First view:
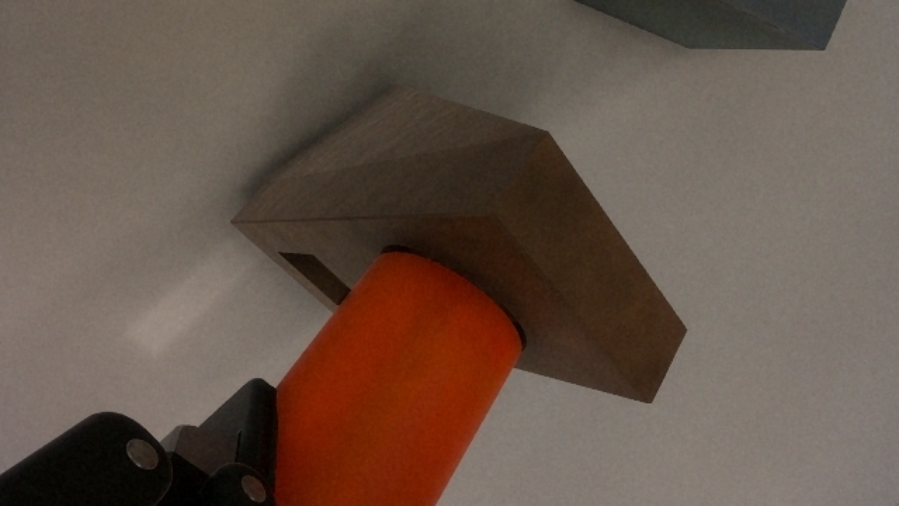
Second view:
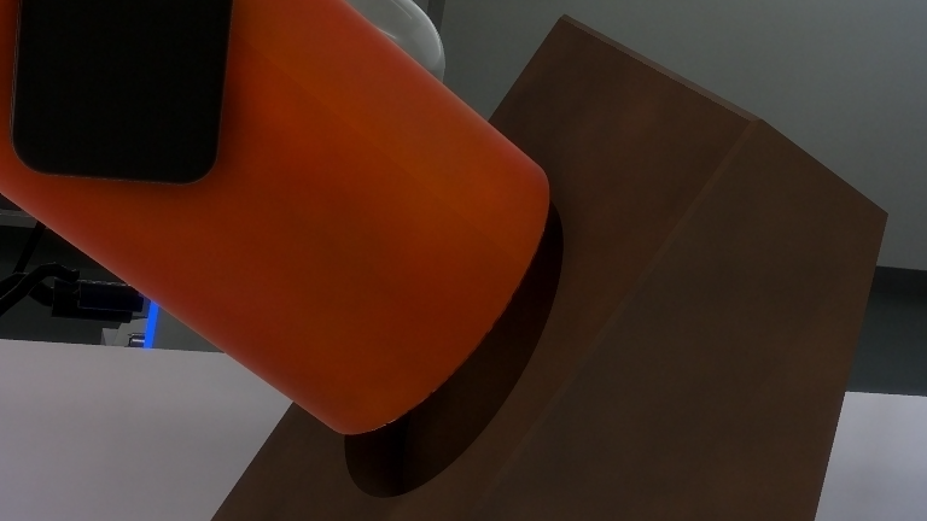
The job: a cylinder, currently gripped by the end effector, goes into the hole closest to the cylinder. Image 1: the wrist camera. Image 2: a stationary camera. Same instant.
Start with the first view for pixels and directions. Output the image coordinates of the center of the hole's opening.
[450, 301]

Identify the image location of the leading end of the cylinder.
[445, 310]

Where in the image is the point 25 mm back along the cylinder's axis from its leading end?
[392, 388]

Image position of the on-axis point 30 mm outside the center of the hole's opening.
[387, 394]

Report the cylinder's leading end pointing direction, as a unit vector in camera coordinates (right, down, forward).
[0.51, -0.72, 0.47]

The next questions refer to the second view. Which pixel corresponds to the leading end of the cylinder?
[433, 295]

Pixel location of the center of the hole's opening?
[447, 338]

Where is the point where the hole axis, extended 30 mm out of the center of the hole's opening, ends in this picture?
[265, 230]

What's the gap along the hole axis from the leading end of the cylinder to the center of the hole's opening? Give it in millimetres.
4.3 mm

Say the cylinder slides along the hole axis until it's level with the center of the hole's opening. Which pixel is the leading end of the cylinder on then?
[458, 310]

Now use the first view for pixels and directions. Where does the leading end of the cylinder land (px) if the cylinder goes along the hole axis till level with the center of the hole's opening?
[453, 297]

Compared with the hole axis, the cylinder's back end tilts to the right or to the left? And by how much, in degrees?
1° right

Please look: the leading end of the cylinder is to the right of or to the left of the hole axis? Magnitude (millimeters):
0.0 mm

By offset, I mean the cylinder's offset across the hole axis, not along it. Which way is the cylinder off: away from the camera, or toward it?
toward

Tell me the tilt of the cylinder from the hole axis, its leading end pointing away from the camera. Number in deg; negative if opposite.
7

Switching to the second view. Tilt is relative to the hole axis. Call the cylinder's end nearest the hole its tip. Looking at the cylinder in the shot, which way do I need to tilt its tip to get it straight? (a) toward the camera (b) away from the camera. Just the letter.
b
